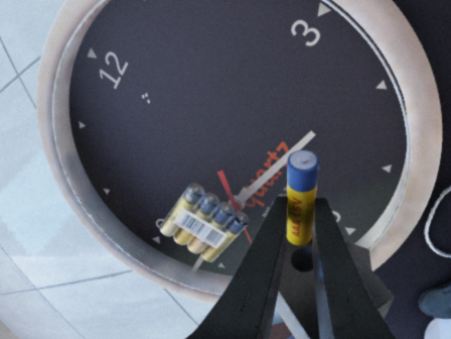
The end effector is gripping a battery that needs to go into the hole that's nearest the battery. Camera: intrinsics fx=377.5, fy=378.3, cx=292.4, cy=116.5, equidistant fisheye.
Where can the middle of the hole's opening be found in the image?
(304, 259)

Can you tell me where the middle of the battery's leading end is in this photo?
(299, 235)

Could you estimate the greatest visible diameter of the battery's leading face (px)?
26 px

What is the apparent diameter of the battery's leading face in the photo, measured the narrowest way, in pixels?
21 px

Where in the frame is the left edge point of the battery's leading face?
(286, 236)

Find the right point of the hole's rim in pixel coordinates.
(318, 258)

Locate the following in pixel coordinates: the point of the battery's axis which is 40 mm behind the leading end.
(303, 166)

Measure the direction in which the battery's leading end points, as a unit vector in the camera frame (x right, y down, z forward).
[-0.02, 0.79, 0.61]

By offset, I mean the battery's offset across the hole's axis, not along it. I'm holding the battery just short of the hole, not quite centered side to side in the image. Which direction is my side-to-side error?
Leftward.

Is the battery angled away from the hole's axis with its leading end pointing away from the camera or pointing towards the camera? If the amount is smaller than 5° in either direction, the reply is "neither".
neither

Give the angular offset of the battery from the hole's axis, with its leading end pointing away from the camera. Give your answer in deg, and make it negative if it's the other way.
-3.5

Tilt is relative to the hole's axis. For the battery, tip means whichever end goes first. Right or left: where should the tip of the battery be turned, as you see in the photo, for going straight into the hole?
right

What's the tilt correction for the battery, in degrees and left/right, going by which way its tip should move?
4.4° right

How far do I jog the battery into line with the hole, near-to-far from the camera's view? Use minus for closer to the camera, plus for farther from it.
-9.7 mm

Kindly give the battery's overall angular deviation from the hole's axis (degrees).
5.6°
